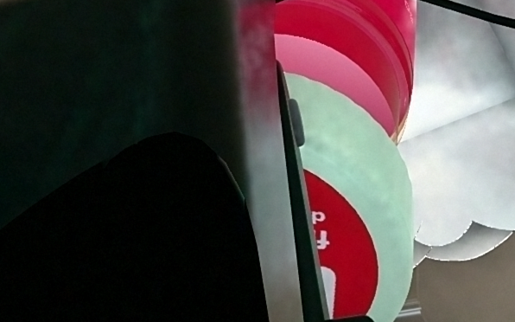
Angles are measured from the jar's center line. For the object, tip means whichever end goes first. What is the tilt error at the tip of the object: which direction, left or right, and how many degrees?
Left, 2°
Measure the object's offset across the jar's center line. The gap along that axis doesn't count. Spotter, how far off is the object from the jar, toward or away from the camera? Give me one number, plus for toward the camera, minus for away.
-2.6 mm
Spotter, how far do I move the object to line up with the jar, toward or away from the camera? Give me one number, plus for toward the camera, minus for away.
+2.6 mm
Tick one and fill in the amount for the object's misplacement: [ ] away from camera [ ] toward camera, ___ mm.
Away from camera, 2.6 mm
